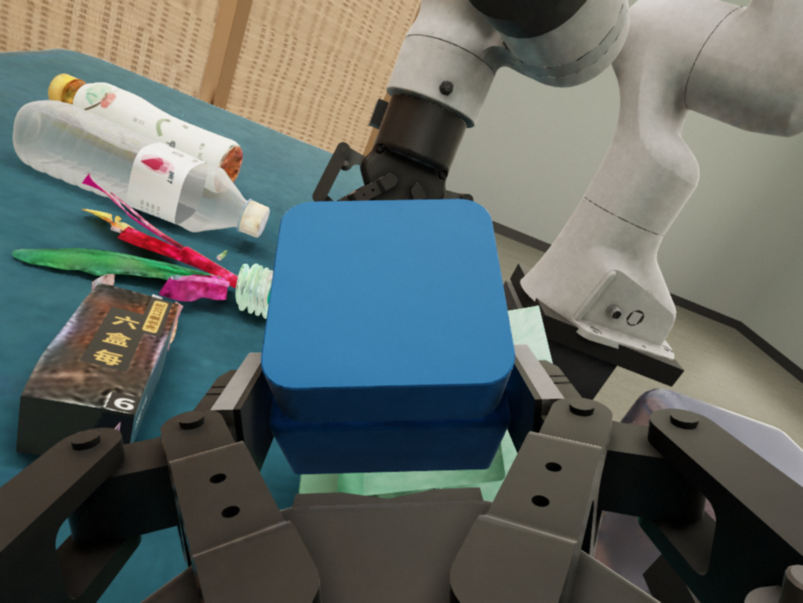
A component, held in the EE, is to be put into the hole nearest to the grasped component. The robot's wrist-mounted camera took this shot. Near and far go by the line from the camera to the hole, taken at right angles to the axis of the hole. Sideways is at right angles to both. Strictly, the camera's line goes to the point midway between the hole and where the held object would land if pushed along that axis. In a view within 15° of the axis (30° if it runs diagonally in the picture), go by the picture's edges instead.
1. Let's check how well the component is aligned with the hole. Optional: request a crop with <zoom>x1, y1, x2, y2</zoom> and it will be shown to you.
<zoom>260, 203, 660, 603</zoom>
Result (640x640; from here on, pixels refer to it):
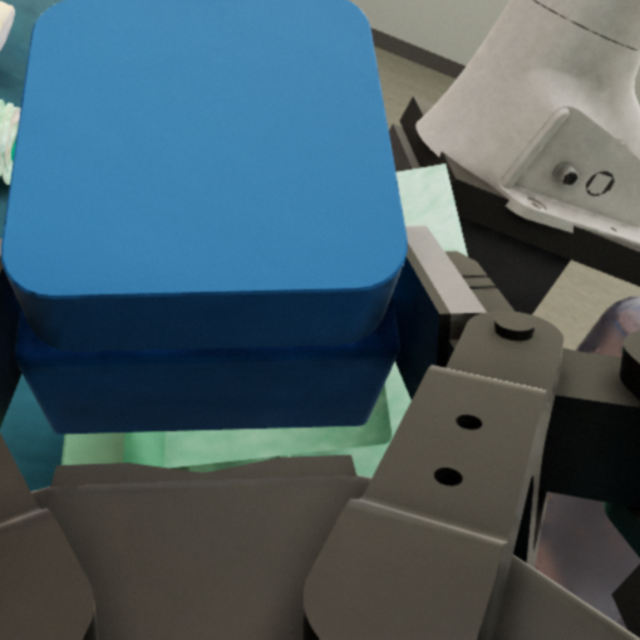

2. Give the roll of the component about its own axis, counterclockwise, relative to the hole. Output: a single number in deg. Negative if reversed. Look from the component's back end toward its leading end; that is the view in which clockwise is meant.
0.3

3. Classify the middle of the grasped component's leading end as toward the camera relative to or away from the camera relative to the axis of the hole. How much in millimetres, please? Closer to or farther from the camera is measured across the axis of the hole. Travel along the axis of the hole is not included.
toward, 7.7 mm

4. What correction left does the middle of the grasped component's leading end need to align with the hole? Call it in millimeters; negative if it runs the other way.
-3.6

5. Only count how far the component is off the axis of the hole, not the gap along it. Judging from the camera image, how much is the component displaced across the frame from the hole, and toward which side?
3.6 mm toward the left

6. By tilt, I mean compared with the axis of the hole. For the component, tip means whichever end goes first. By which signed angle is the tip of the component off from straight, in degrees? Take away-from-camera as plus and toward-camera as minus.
+11.2°

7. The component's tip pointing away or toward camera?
away

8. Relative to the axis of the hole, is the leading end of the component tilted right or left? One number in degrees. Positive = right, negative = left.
-11.4

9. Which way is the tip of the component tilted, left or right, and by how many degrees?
Left, 11.4 degrees
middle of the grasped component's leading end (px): (208, 285)
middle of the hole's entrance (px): (249, 333)
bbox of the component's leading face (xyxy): [50, 163, 370, 435]
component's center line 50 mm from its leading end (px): (204, 158)
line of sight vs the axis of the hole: 31.2°
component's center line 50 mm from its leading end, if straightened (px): (134, 143)
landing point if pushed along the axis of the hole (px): (248, 363)
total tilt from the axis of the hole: 15.9°
